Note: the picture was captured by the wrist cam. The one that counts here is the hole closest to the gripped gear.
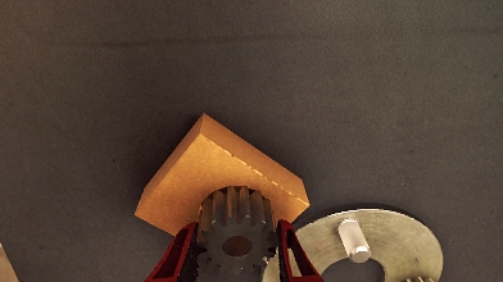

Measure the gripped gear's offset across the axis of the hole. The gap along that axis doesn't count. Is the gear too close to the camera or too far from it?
Too close
